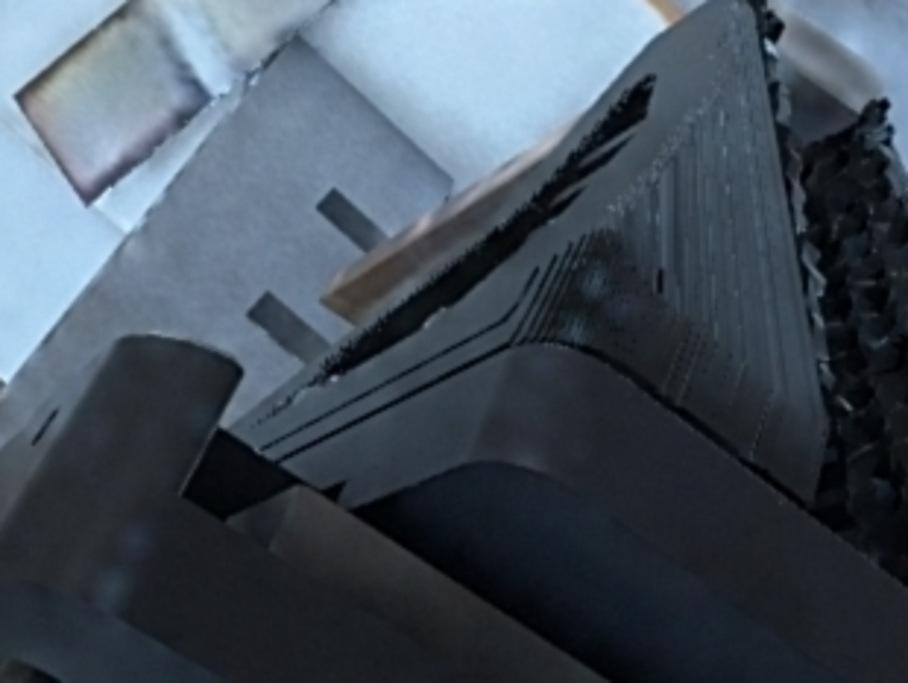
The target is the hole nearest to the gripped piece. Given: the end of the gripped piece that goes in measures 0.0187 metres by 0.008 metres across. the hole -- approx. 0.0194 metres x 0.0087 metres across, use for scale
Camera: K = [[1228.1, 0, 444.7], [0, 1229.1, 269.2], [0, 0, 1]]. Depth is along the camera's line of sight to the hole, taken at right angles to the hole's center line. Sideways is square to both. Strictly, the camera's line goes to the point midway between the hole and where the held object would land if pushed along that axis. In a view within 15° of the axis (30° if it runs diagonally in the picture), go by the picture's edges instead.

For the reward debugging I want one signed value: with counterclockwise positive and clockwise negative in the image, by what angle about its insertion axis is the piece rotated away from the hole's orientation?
6°
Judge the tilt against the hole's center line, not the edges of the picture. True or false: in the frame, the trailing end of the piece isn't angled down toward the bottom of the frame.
False
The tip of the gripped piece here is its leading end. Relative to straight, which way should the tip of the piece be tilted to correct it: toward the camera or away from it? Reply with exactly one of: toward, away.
toward
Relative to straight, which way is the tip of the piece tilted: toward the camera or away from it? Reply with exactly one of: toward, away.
away
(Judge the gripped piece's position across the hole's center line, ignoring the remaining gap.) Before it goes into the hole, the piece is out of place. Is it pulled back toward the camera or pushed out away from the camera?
Pulled back
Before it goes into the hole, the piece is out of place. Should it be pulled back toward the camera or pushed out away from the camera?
Pushed out
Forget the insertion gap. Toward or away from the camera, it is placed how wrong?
Too much toward the camera
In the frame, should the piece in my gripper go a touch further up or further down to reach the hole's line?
up
